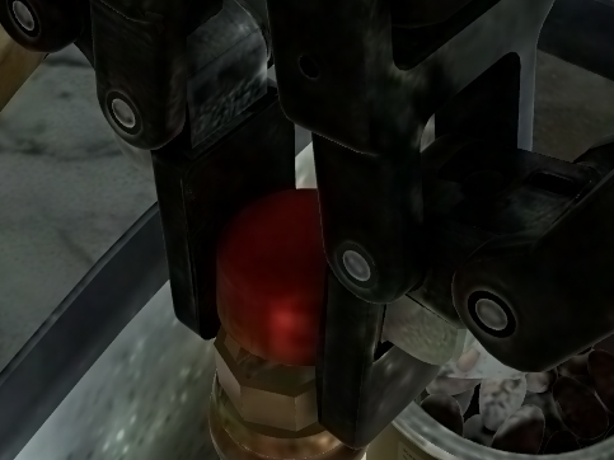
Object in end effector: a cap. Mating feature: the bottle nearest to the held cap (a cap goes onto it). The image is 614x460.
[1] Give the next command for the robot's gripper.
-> Tilt the cap's rear end 6 degrees towards the camera, pivoting on its bottom. Shift the cap 3.2 mm left and 4.1 mm towards the camera. Then slide it straight on.
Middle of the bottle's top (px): [285, 335]
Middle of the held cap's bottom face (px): [305, 304]
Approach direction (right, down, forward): [0.03, 0.56, 0.83]
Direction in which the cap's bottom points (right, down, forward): [0.03, 0.64, 0.77]
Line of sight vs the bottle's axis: 35 degrees
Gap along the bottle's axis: 1.9 mm
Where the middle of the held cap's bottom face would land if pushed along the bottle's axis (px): [305, 311]
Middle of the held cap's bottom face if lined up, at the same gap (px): [284, 328]
